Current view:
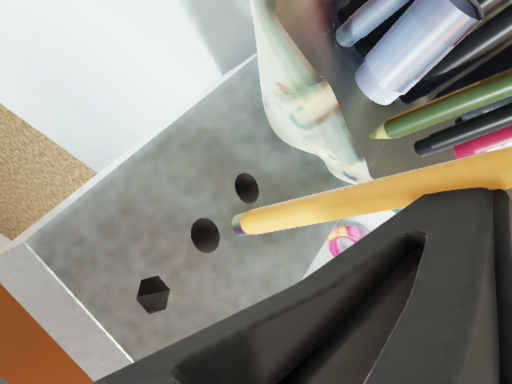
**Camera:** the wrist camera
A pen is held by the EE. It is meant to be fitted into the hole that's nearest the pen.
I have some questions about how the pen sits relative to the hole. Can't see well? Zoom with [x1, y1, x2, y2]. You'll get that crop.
[180, 150, 370, 340]
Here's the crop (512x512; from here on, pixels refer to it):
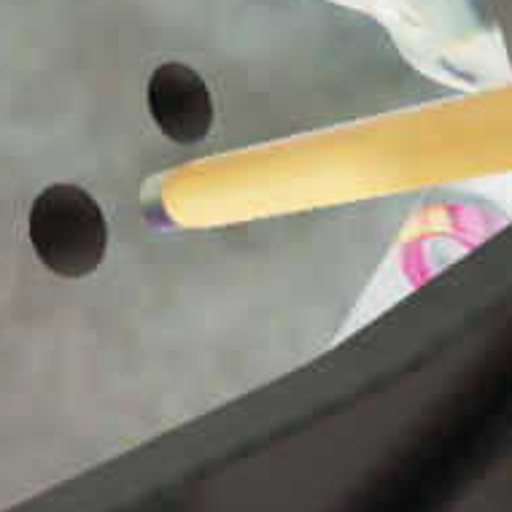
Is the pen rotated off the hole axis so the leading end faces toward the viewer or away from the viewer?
Away
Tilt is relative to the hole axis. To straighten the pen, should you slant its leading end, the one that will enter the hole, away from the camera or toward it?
toward
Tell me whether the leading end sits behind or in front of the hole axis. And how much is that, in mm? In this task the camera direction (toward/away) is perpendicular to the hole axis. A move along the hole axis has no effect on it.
0.8 mm in front
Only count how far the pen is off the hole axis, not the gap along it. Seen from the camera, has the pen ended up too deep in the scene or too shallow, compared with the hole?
Too shallow
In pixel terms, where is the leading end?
(155, 203)
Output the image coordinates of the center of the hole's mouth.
(69, 230)
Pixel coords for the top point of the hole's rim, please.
(54, 183)
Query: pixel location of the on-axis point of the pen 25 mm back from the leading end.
(305, 171)
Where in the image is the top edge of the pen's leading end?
(148, 175)
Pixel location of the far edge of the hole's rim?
(104, 218)
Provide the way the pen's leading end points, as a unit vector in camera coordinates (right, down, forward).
[-0.63, 0.18, 0.76]
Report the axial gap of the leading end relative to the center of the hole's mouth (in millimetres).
17.6
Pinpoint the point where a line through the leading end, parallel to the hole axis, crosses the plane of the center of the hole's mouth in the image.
(64, 232)
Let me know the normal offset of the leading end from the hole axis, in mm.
0.8
